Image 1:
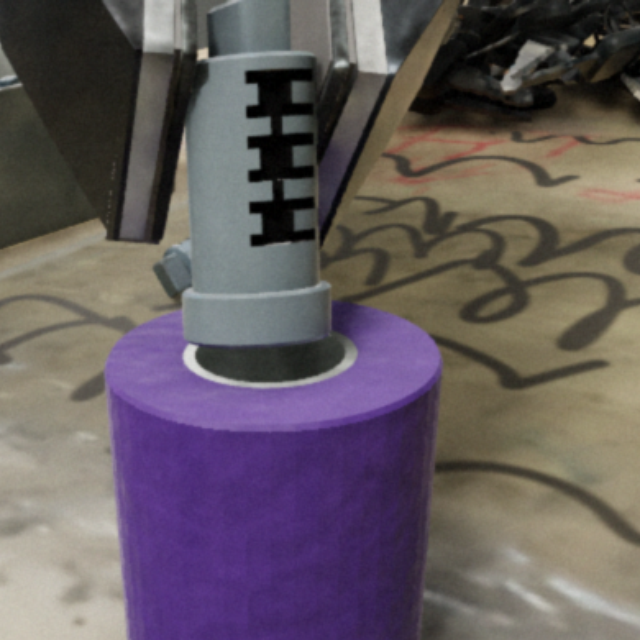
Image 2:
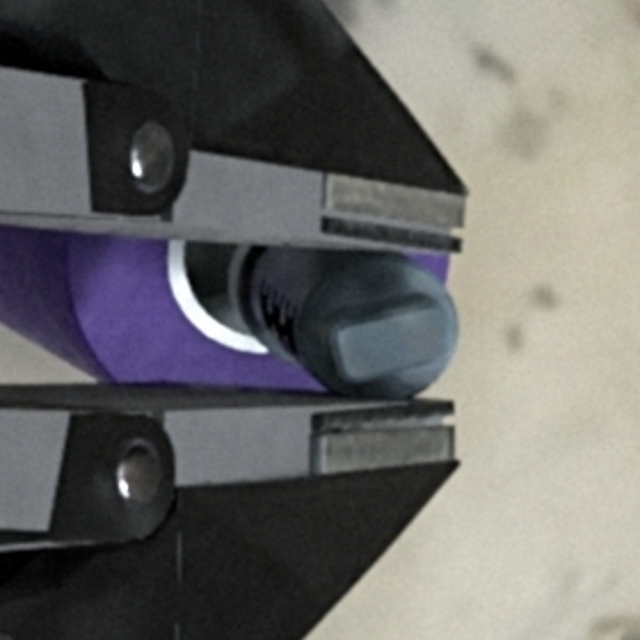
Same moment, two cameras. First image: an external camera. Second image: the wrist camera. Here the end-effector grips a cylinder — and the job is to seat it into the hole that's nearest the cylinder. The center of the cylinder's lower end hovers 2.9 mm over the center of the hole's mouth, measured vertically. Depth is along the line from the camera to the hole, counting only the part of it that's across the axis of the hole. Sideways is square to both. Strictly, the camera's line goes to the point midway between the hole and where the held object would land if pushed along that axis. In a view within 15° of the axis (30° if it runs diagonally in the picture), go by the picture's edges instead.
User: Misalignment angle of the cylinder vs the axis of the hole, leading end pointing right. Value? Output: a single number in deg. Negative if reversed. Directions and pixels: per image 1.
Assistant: 1
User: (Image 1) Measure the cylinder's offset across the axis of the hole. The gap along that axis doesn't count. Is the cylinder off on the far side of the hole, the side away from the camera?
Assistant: No
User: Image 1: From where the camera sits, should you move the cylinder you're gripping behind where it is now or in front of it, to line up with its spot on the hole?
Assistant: Behind
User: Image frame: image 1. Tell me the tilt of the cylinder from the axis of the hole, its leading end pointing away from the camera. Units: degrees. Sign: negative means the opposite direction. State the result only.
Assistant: -13
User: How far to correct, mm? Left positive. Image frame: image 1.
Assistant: -1.2 mm
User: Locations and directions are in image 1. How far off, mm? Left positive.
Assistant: 1.2 mm
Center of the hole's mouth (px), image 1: [269, 352]
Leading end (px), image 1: [256, 337]
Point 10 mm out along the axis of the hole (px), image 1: [268, 258]
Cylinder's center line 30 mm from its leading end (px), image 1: [247, 13]
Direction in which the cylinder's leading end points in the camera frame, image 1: [0.07, 0.96, 0.27]
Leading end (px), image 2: [316, 281]
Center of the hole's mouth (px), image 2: [272, 256]
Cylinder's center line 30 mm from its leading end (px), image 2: [392, 340]
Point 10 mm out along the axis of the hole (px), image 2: [320, 275]
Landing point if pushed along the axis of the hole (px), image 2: [302, 275]
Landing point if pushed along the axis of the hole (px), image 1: [257, 364]
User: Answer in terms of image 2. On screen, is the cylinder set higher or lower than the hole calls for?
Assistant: lower
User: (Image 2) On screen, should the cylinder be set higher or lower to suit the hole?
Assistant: higher
